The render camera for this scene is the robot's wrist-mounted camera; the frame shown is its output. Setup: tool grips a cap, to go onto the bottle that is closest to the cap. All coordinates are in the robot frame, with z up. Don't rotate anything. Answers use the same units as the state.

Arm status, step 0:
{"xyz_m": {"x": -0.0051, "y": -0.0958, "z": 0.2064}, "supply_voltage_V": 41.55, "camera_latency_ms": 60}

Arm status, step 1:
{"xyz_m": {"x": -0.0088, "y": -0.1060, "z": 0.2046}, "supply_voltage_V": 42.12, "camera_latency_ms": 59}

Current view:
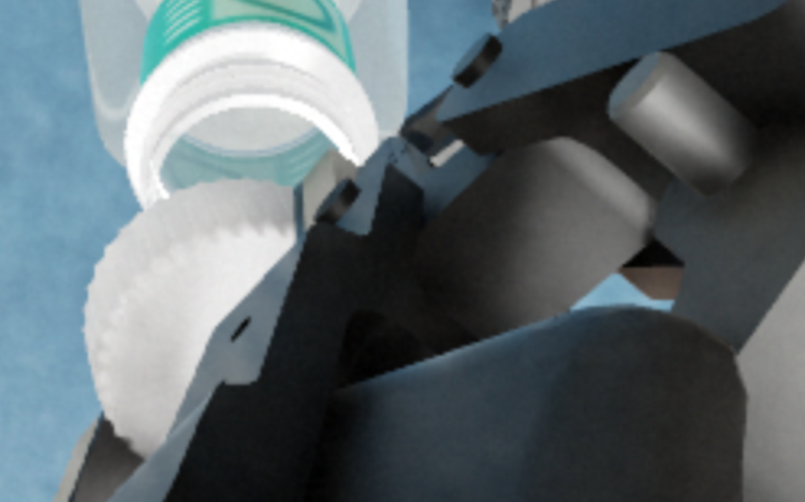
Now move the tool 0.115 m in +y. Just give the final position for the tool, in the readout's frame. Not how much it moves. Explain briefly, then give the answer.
Now at {"x": -0.0088, "y": -0.1060, "z": 0.2046}
Move by {"x": 0.0000, "y": 0.1150, "z": 0.0000}
x: -0.0088 + 0.0000 = -0.0088
y: -0.1060 + 0.1150 = 0.0090
z: 0.2046 + 0.0000 = 0.2046
So: {"x": -0.0088, "y": 0.0090, "z": 0.2046}

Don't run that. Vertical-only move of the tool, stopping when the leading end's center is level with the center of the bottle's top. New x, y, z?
{"x": -0.0088, "y": -0.1060, "z": 0.1825}
